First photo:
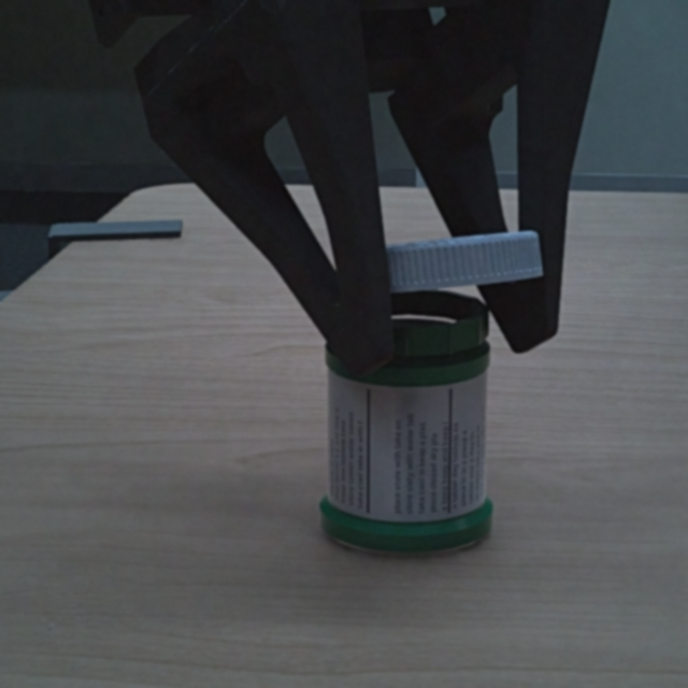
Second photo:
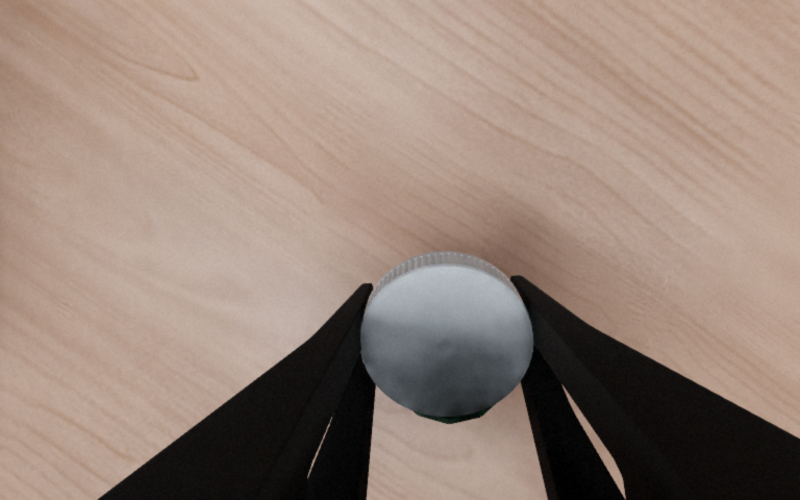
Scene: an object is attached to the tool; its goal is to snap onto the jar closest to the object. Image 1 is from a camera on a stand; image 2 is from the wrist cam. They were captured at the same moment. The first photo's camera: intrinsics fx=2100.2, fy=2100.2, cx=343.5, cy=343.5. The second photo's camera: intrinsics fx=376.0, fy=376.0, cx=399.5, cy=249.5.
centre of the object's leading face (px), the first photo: (446,284)
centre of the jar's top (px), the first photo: (408,306)
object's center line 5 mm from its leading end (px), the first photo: (443,260)
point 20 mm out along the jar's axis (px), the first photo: (408,216)
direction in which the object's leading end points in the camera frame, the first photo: [0.10, 0.99, 0.06]
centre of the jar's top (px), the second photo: (449,363)
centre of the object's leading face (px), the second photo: (443,327)
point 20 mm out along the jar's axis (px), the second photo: (456,398)
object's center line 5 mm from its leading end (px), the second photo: (444,337)
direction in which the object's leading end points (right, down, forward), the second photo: [0.06, -0.31, 0.95]
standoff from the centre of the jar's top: 7 mm
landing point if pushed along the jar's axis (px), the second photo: (441,319)
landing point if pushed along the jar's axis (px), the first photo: (446,317)
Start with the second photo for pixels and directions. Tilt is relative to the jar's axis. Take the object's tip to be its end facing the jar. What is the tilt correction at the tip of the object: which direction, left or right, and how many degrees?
Left, 3°
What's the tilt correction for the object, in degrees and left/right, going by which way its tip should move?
3° left
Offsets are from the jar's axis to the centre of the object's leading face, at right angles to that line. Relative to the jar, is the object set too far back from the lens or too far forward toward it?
Too far forward toward the lens, 13 mm.
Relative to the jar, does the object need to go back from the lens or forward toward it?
Back from the lens, 13 mm.
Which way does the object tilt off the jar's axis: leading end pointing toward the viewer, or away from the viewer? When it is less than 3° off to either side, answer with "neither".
toward
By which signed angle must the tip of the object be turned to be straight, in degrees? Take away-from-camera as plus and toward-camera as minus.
+13°
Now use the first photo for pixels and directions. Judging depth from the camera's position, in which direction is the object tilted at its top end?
Away from the camera's position
